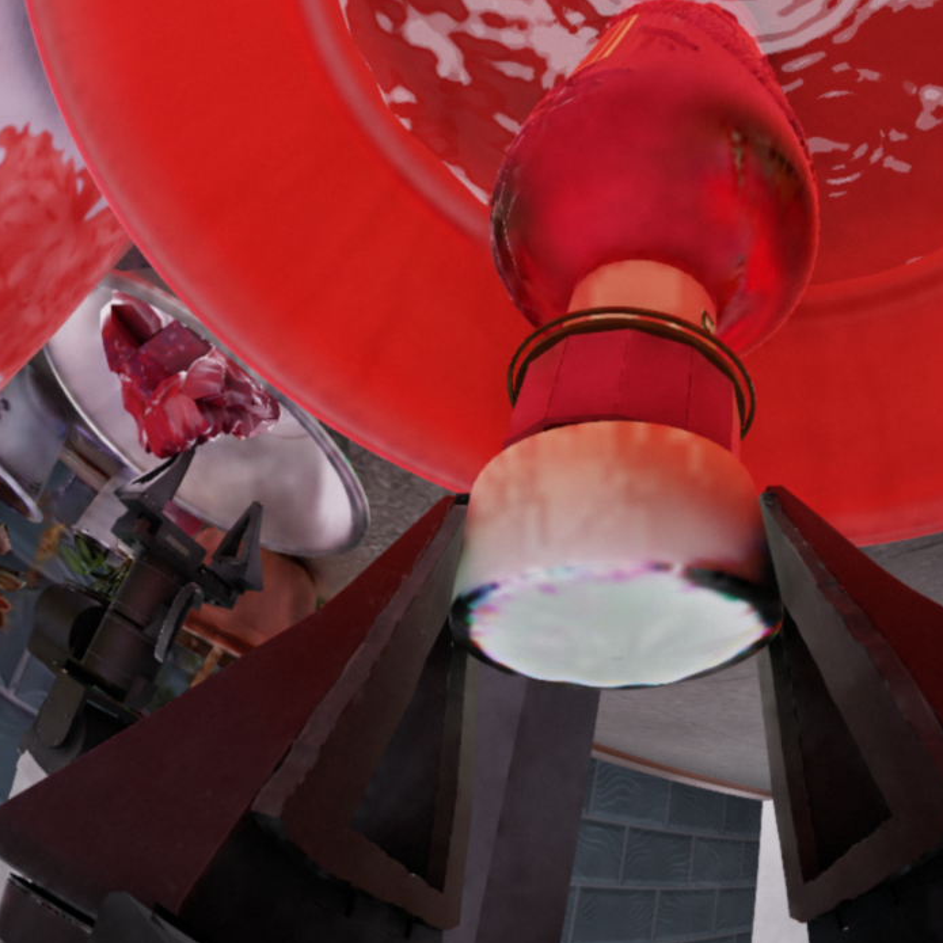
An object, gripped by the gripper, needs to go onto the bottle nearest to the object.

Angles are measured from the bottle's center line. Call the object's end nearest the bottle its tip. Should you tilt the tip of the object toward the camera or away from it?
toward
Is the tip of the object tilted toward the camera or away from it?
away
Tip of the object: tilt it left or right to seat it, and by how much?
Right by 8.3°
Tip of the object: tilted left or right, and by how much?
Left by 8.3°
